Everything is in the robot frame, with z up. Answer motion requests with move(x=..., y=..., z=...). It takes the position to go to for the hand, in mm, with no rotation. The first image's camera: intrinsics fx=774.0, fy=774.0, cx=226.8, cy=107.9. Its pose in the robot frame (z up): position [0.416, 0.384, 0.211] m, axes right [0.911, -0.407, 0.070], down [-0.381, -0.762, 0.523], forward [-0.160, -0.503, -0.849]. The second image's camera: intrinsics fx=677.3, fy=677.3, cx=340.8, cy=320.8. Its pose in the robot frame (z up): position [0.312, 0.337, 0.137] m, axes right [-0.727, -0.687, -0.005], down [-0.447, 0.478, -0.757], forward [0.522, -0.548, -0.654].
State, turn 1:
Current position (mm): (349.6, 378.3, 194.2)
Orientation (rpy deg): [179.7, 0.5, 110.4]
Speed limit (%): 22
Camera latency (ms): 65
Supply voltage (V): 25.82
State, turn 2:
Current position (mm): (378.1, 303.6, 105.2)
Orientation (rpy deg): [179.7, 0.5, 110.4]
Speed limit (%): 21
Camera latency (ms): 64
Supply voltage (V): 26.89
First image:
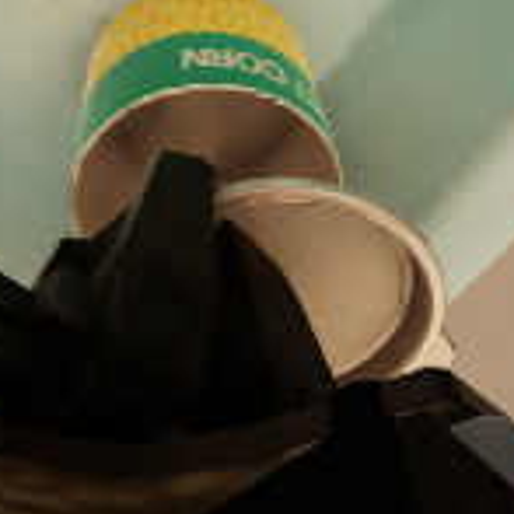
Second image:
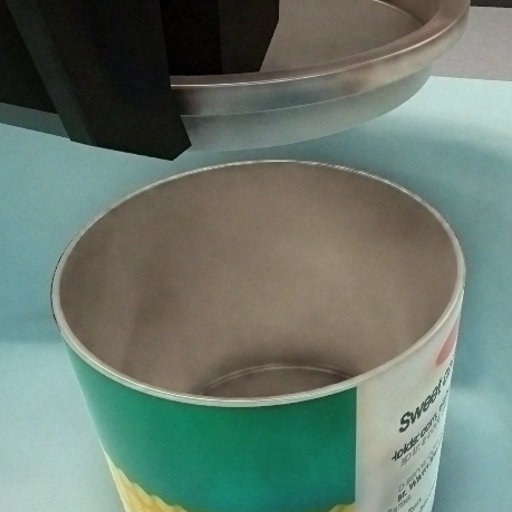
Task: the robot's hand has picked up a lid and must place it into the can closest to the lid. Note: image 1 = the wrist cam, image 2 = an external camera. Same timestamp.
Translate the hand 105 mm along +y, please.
move(x=378.1, y=408.6, z=105.2)
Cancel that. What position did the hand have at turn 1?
(349.6, 378.3, 194.2)
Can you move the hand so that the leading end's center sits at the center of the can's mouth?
move(x=368.7, y=309.7, z=80.2)
